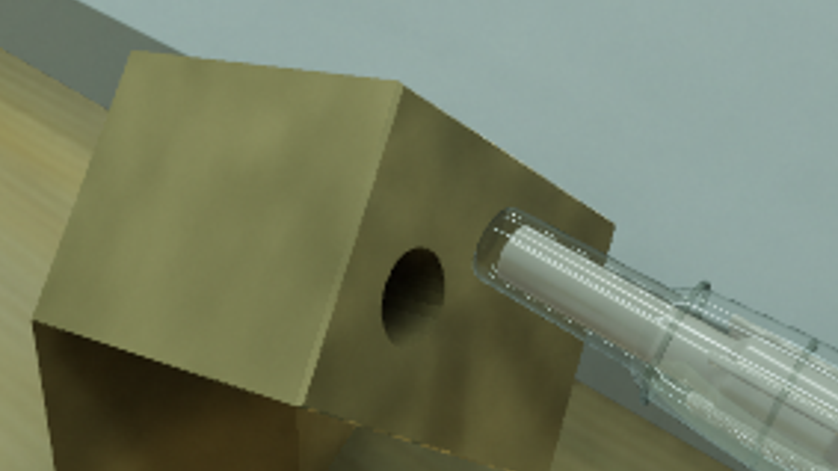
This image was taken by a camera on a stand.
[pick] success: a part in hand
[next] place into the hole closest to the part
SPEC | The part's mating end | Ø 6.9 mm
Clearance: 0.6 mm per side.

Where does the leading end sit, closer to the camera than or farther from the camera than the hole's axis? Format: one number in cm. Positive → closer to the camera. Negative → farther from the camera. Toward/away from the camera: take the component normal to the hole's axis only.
-0.47

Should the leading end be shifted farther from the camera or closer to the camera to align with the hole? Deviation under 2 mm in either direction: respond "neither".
Closer

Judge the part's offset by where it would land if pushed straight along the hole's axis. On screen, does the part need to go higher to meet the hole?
No

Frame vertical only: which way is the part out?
Toward the top

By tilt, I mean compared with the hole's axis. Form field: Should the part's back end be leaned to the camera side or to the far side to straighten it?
The back end should be leaned 18° to the camera side.

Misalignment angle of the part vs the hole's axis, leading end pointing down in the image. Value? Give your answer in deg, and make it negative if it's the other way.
-17

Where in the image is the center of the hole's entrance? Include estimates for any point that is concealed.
(414, 297)

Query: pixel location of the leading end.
(489, 238)

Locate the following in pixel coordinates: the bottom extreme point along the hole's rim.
(403, 348)

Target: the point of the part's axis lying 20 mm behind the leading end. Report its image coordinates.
(710, 362)

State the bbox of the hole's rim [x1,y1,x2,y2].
[381, 246, 444, 348]

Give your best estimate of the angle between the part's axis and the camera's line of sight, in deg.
74°

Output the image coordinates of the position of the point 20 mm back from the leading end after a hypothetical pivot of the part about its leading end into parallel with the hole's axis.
(713, 282)

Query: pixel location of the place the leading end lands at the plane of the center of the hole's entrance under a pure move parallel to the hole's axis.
(462, 233)

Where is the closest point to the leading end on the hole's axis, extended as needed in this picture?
(442, 304)
